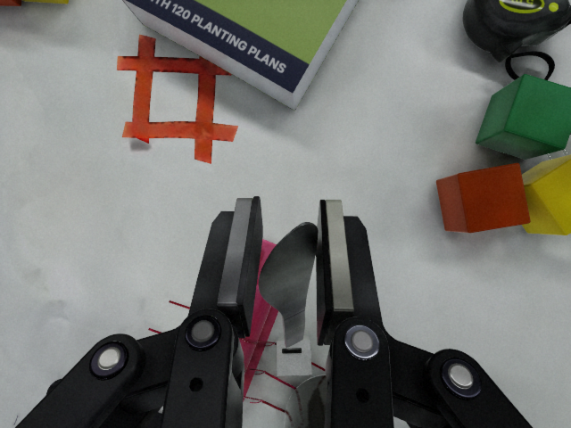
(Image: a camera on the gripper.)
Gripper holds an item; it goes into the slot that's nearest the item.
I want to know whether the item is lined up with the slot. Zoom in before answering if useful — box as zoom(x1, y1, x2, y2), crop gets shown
zoom(250, 290, 350, 390)
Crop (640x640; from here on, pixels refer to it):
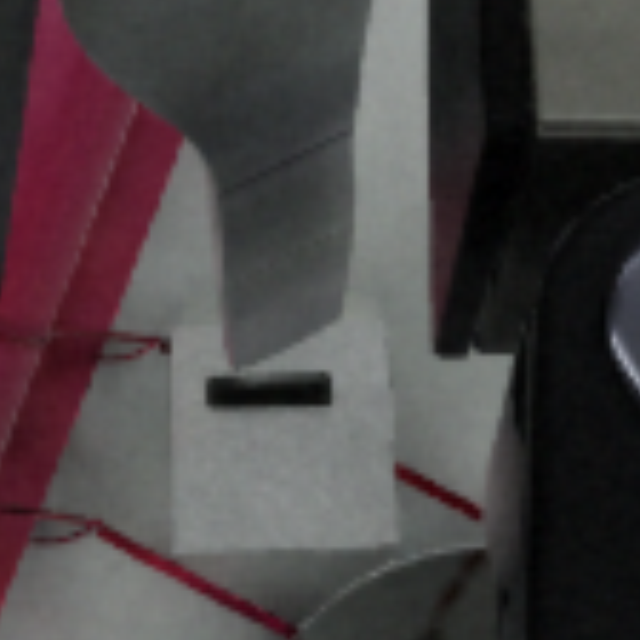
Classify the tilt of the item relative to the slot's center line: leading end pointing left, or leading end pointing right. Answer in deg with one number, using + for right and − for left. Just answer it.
0.8
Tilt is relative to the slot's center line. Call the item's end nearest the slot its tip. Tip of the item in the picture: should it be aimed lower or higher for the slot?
higher
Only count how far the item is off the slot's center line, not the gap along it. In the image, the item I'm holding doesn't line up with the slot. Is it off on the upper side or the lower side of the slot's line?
upper
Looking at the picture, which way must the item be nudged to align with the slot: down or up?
Down
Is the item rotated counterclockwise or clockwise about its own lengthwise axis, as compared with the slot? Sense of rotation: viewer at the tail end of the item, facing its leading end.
Counterclockwise
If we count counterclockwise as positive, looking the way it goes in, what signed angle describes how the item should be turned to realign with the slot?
-24.3°
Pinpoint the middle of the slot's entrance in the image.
[269, 390]
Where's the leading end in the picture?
[283, 335]
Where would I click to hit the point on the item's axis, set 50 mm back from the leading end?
[278, 274]
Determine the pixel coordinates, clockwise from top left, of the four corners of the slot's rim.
[205, 375], [331, 371], [332, 405], [206, 409]
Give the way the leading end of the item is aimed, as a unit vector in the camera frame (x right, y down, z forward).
[0.03, 0.46, 0.89]
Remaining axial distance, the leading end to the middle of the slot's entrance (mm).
Unclear from nearly end-on: about 1 to 33 mm. A side view would help.
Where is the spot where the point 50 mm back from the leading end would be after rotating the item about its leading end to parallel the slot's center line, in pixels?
[285, 293]
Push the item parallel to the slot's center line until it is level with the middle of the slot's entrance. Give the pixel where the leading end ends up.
[283, 346]
